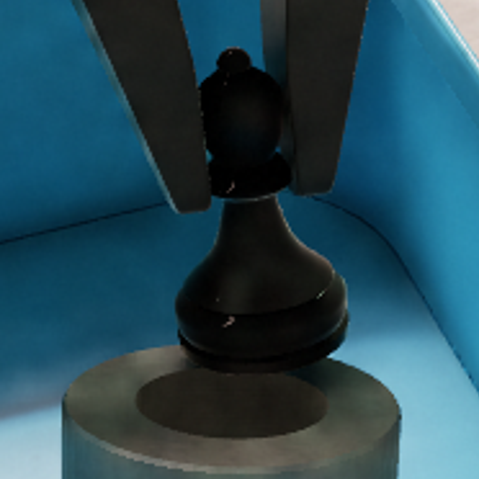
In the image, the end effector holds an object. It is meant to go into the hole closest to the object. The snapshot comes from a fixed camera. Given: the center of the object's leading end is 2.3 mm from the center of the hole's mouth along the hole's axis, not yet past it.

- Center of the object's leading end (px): x=264, y=338
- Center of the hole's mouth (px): x=232, y=401
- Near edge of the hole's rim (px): x=230, y=439
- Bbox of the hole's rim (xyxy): [134, 366, 328, 439]
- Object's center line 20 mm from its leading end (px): x=246, y=176
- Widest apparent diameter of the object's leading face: 171 px
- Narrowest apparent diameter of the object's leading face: 76 px
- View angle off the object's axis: 64°
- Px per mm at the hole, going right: 9.1
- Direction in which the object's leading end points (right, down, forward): [0.10, 0.86, 0.50]
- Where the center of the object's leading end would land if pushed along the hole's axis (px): x=264, y=357
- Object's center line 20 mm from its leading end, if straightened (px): x=271, y=169
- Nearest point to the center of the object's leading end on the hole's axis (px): x=232, y=382
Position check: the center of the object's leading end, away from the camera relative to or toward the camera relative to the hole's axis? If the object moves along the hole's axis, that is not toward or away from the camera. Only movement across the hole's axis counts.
Away
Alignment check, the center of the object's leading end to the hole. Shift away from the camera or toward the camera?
Toward
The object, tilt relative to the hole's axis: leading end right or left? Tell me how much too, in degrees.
8° right
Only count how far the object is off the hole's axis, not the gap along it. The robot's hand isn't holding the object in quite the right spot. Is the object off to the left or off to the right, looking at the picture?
It's off to the right.
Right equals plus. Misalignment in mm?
3.4 mm
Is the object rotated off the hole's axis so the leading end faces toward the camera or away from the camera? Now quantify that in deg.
6° away
